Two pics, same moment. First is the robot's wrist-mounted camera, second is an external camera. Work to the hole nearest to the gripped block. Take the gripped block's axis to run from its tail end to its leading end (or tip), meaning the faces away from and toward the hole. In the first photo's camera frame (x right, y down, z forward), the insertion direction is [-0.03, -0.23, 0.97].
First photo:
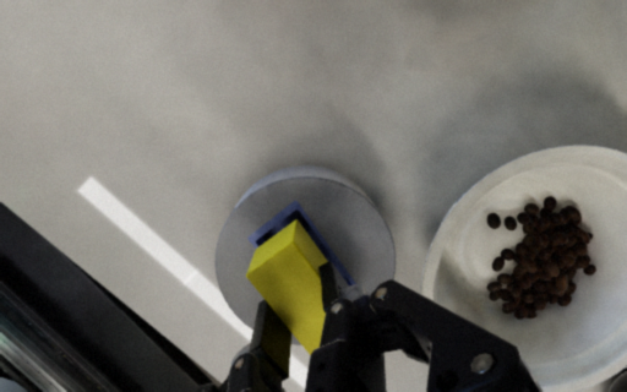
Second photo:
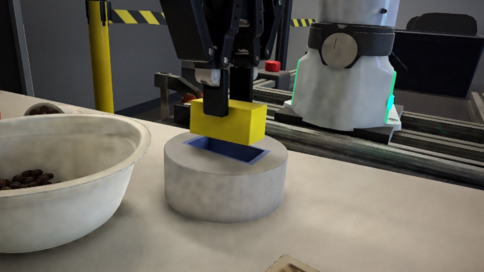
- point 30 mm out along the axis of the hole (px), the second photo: x=228, y=114
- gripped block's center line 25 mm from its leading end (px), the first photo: x=305, y=299
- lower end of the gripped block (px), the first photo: x=306, y=273
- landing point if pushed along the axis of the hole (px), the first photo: x=305, y=266
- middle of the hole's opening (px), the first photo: x=306, y=266
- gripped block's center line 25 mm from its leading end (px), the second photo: x=228, y=107
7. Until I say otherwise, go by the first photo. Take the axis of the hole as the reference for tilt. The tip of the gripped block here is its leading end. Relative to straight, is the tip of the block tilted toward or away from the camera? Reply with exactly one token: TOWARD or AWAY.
TOWARD
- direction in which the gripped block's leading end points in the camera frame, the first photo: [-0.01, -0.31, 0.95]
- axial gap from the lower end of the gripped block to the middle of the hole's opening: 10.4 mm
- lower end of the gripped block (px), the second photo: x=227, y=135
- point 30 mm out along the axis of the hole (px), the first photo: x=306, y=290
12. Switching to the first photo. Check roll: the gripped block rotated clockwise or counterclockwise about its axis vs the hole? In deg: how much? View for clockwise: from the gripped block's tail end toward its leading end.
clockwise, 1 deg
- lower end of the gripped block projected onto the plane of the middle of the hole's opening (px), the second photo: x=226, y=147
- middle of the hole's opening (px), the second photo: x=226, y=147
